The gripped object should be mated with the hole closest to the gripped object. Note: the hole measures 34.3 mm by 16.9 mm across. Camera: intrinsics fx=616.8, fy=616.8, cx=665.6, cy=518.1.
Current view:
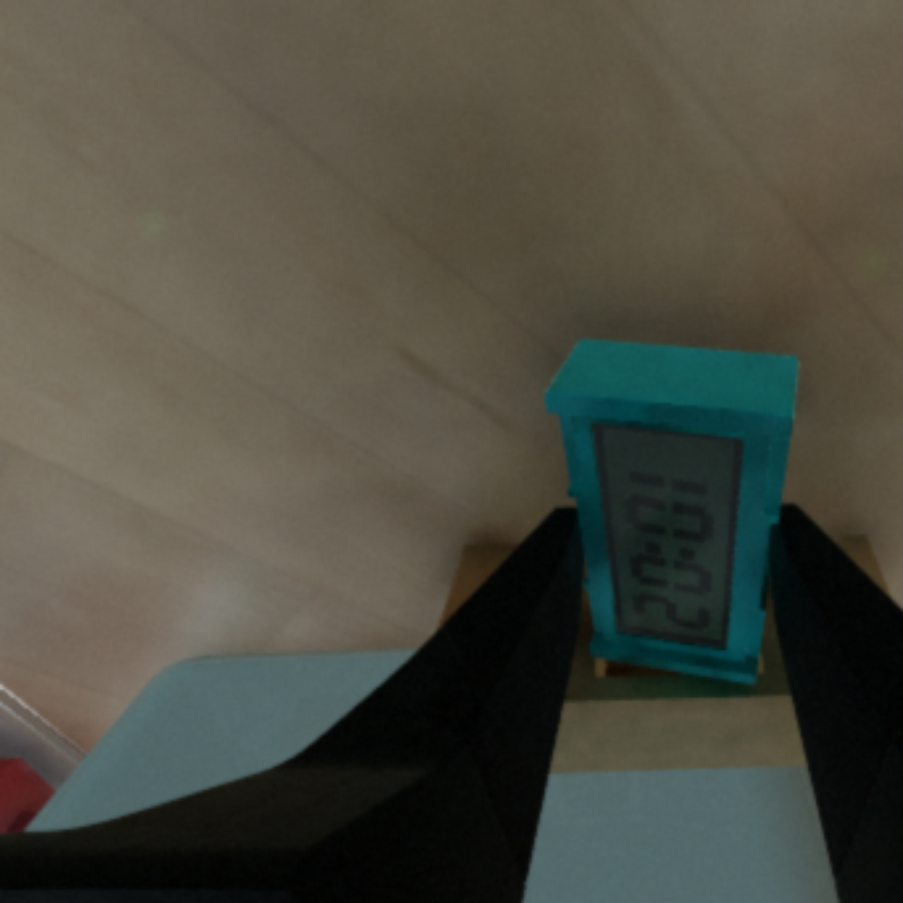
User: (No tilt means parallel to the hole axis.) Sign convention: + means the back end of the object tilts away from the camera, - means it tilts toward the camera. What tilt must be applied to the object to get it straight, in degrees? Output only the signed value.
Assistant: +2

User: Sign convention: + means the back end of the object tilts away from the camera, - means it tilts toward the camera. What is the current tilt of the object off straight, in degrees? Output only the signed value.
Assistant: -2

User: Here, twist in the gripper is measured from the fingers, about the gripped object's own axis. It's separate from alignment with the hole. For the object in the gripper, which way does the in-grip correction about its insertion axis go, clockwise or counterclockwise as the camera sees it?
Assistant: counterclockwise

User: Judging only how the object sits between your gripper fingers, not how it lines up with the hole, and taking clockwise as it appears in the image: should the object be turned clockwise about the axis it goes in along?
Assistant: No

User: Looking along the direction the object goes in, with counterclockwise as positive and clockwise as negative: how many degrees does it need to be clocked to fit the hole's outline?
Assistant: 13°

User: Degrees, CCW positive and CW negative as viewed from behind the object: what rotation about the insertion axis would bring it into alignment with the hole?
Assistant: 13°
